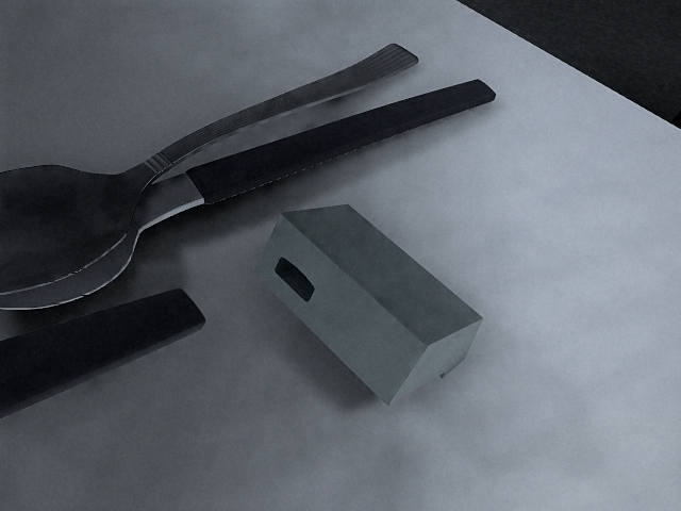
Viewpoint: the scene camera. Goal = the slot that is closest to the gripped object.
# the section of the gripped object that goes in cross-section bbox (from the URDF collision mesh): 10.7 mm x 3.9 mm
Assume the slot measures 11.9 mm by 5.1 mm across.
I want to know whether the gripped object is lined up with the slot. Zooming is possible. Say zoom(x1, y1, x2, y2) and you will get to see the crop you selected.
zoom(0, 91, 420, 511)
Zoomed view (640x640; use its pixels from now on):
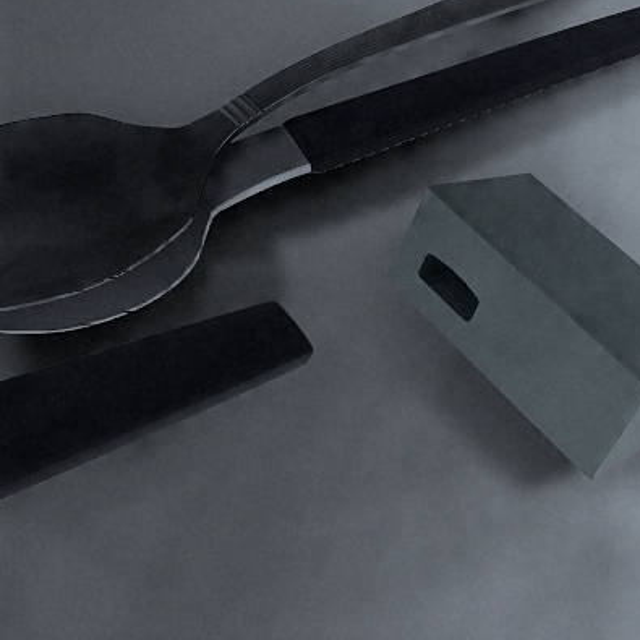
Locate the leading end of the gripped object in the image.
[297, 328]
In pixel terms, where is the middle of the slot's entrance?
[448, 286]
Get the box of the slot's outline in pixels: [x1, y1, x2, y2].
[419, 254, 478, 320]
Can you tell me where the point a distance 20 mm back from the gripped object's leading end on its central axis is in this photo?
[155, 379]
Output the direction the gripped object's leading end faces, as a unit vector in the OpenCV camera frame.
[0.68, -0.25, 0.69]
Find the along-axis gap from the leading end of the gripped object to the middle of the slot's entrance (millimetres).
25.5 mm
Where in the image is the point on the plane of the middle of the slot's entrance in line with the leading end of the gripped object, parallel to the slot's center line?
[428, 294]
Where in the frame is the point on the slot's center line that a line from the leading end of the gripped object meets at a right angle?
[318, 319]
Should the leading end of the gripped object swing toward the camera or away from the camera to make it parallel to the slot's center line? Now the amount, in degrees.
away, 8°
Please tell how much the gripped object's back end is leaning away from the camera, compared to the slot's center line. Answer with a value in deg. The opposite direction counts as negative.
8
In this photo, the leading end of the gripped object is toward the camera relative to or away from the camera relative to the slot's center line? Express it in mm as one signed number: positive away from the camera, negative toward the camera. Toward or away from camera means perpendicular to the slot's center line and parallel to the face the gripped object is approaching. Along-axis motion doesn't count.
4.5
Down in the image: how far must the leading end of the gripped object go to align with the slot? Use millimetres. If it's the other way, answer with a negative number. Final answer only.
-0.5
